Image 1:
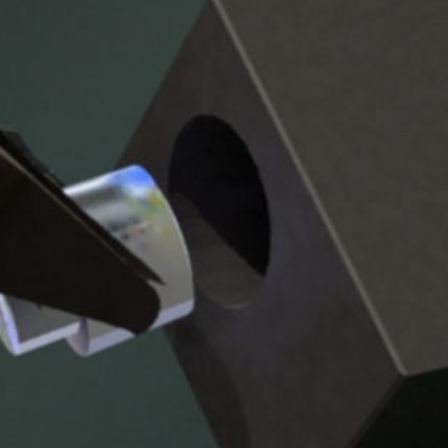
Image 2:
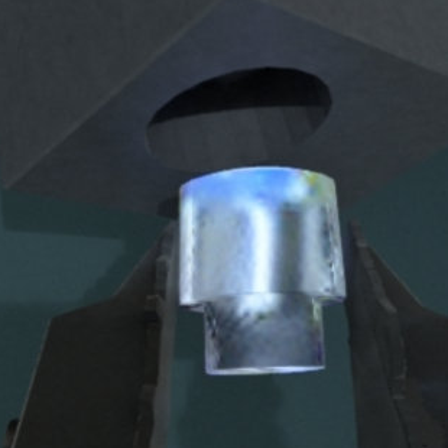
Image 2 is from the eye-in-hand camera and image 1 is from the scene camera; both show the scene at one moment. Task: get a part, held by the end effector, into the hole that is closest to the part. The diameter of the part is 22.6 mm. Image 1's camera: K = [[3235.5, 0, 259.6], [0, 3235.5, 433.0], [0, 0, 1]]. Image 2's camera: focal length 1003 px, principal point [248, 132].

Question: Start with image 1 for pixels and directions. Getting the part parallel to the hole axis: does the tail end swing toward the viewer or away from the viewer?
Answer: Toward
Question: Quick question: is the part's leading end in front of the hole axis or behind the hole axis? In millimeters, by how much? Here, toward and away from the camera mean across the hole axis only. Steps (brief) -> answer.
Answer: Image 1: leading end at [167, 237], hole at [218, 212]
Image 2: leading end at [256, 181], hole at [239, 123]
Let g be the gap along the axis, d the offset away from image 1's camera, and s the offset downward in image 1
s ≈ 2.2 mm
In image 1 it looks 7.6 mm out along the axis: 0.87 g + 0.5 d = 7.6
In image 2 it looks 0.2 mm across the axis (right is positive): -0.98 d + 0.18 s = 0.2
Solving: g = 8.6 mm, d = 0.2 mm
=> 0.2 mm behind
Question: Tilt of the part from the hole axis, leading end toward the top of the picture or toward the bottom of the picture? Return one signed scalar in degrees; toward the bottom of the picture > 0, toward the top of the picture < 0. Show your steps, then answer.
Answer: Leading end at [167, 237]
20 mm back along its center line: [35, 286]
If it were straight, that would be at [41, 261]
The difference has a component of 22.9 px toward the bottom of the picture
At about 7.29 px/mm, that's 22.9 / 7.29 = 3.1 mm
Its tail end leans asin(3.1 / 20) = 9° that way, so its leading end points toward the top of the picture
=> -9
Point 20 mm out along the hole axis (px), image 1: [94, 235]
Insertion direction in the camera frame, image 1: [0.85, -0.20, 0.49]
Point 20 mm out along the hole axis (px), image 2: [274, 248]
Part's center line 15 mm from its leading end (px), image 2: [261, 287]
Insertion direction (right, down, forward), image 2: [-0.24, -0.84, 0.48]
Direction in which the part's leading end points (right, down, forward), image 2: [-0.05, -0.96, 0.28]
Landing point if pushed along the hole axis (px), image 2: [242, 130]
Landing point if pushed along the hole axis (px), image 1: [220, 227]
